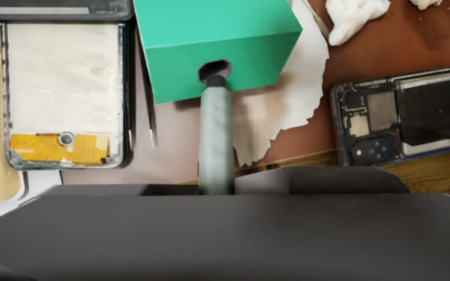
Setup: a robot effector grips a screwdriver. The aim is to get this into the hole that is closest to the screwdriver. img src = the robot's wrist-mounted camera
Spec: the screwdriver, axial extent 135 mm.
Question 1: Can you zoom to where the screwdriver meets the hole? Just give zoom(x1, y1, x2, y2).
zoom(150, 10, 320, 180)
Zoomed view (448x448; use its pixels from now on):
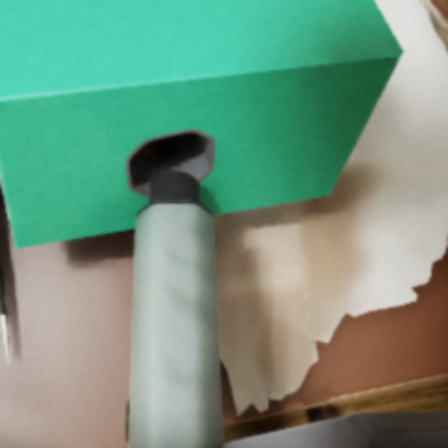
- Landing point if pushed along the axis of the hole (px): (172,181)
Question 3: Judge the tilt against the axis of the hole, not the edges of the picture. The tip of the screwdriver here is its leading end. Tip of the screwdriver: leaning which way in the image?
Right
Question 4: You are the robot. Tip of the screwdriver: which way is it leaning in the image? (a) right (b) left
a
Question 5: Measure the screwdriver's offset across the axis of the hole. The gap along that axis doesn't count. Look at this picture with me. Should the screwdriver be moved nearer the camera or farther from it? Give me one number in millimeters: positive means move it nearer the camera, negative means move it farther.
+5.6 mm
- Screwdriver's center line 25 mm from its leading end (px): (175,278)
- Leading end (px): (174,186)
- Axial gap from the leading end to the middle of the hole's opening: 1.4 mm
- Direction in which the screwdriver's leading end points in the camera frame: [-0.02, -0.87, 0.49]
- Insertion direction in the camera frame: [-0.29, -0.88, 0.37]
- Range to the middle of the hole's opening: 14.6 cm
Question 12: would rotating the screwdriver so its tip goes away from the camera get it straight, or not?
no
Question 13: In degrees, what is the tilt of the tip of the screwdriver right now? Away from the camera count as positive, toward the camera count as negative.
+9°
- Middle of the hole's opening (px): (171,165)
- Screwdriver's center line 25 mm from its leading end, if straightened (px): (207,280)
